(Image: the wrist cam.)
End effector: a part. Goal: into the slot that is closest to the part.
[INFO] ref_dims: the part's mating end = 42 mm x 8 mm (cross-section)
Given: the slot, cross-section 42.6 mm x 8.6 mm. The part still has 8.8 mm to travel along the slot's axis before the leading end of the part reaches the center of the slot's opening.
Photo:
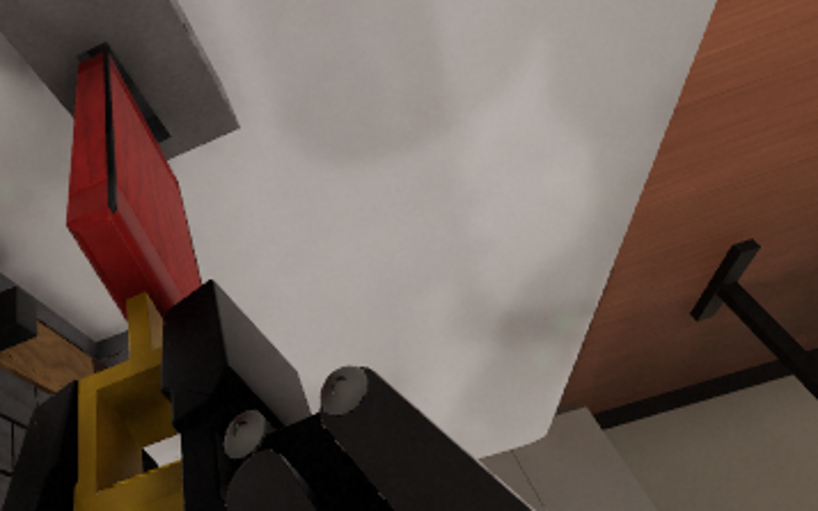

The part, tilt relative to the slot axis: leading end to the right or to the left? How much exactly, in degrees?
right, 3°
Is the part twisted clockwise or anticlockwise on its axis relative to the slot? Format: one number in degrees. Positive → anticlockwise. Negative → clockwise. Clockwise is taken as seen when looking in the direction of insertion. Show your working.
Across its leading end, its midline runs from [116, 130] to [144, 117]
Matched to the slot, that would run from [116, 130] to [143, 116]
So it's rolled about 1° clockwise
Answer: -1
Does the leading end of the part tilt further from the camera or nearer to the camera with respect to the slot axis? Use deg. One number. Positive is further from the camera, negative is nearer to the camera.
22
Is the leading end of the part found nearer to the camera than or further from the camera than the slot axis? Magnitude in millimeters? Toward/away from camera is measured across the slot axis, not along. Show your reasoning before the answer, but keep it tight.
Leading end at [130, 123], slot at [127, 99]
Gap along the axis ≈ 8.8 mm
Pushed straight in, it lands at [124, 99]
Its miss has a component of 0.6 px nearer to the camera
Scale that way ≈ 2.61 px/mm
Offset = 0.6 / 2.61 = 0.2 mm
Answer: nearer, 0.2 mm
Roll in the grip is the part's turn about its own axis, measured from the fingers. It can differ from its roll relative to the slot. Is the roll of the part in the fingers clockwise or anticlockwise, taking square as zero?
clockwise
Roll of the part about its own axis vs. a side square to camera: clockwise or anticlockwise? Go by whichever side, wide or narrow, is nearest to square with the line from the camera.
anticlockwise
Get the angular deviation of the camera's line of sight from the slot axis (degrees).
46°
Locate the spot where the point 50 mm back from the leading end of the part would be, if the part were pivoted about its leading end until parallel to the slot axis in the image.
[175, 309]
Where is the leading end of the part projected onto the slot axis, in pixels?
[133, 123]
